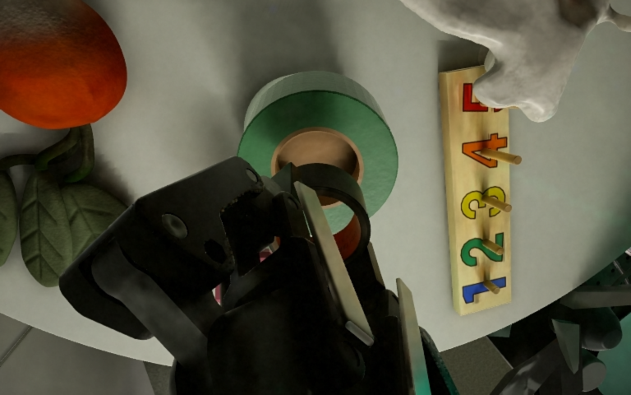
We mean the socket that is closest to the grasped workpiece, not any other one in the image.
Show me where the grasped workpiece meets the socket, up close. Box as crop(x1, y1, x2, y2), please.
crop(200, 90, 400, 290)
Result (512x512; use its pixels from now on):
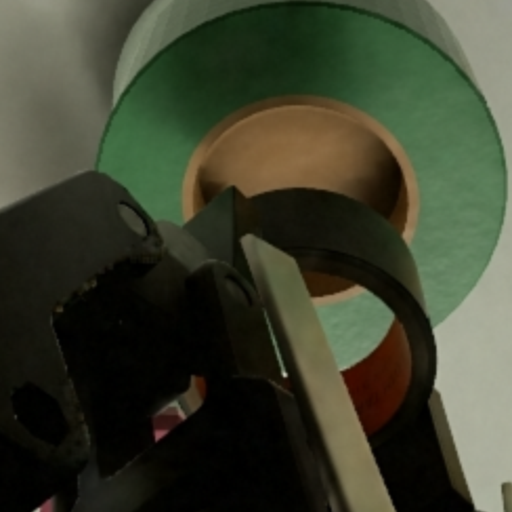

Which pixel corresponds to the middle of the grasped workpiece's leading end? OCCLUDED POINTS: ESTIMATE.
x=300, y=296

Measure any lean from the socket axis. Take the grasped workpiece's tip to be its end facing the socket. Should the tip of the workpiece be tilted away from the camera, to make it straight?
No

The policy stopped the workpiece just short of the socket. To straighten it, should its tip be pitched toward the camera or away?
Its tip should be pitched toward the camera.

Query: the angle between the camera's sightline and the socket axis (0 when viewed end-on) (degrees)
27

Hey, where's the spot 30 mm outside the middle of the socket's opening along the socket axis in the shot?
x=302, y=279

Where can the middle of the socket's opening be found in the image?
x=300, y=207

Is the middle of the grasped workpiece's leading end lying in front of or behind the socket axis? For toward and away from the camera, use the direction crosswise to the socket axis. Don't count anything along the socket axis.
behind

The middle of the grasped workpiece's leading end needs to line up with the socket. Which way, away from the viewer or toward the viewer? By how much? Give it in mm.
3 mm toward

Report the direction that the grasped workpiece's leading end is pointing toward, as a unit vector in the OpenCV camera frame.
[-0.01, -0.48, 0.88]

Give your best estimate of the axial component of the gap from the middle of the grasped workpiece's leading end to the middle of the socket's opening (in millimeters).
32

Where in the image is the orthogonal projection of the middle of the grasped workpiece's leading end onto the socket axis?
x=302, y=283

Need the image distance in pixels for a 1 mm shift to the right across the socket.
4.6

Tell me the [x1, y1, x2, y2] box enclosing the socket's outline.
[193, 105, 408, 298]

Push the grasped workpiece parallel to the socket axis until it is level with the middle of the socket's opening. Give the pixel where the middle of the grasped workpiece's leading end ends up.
x=299, y=219

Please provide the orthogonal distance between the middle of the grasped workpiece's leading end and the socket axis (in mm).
3
